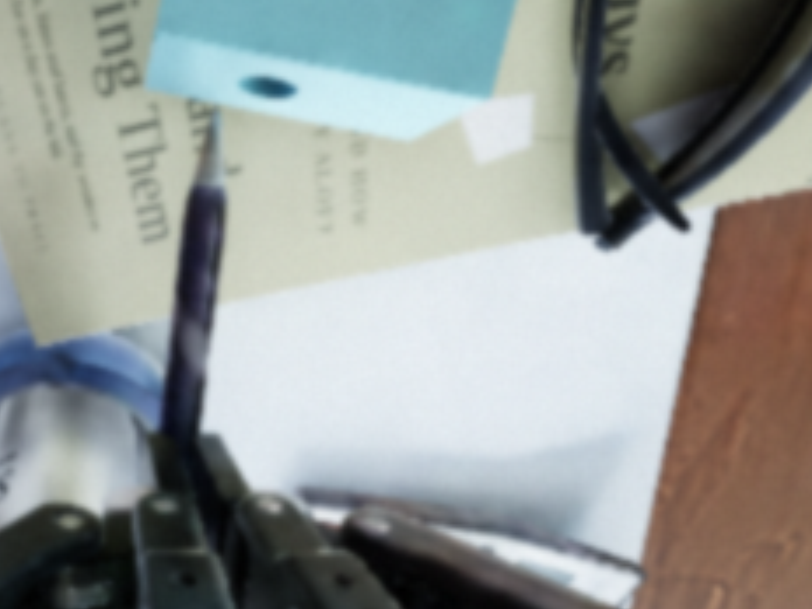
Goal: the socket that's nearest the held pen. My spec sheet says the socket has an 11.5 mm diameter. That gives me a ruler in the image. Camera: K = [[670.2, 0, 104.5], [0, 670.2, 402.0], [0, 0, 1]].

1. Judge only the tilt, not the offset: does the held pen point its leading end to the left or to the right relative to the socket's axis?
Left
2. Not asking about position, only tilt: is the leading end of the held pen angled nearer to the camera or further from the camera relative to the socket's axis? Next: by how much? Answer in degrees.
Nearer, 14 degrees
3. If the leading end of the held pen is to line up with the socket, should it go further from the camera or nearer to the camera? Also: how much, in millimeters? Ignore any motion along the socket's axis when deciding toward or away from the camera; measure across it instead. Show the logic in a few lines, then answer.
Leading end at (216, 109), socket at (267, 87)
Gap along the axis ≈ 3.0 mm
Pushed straight in, it lands at (219, 94)
Its miss has a component of 14.0 px further from the camera
Scale that way ≈ 1.67 px/mm
Offset = 14.0 / 1.67 = 8.4 mm
Final answer: Nearer, 8.4 mm
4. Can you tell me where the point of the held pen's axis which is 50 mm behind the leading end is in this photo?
(191, 339)
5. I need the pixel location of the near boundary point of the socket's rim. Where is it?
(270, 77)
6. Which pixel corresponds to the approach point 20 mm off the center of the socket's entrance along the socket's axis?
(245, 192)
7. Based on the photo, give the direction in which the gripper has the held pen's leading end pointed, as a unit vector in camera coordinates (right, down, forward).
[0.06, -0.93, -0.37]
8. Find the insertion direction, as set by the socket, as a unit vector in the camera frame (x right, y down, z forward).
[0.18, -0.97, -0.15]
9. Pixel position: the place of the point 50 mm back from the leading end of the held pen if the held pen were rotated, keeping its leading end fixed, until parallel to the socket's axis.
(169, 345)
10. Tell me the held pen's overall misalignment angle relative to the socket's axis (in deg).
15 degrees
